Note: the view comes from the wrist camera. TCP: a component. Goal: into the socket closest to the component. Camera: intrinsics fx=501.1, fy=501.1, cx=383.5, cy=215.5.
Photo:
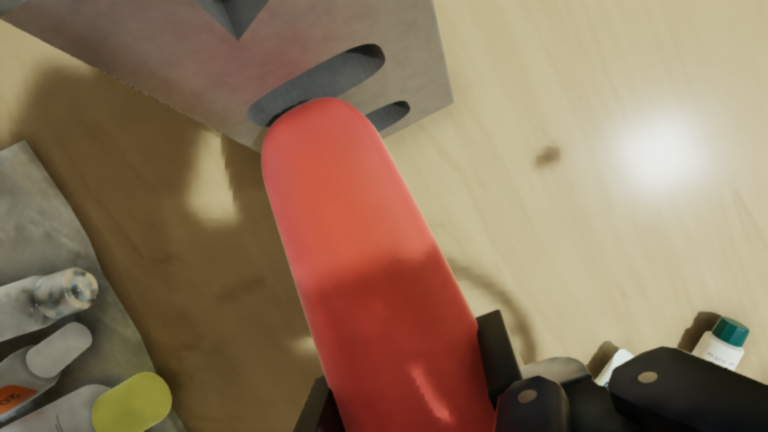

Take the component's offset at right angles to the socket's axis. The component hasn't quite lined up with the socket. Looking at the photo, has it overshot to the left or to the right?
It has overshot to the left.
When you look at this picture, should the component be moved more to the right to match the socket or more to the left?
right
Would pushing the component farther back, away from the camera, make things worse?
Yes
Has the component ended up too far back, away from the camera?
Yes
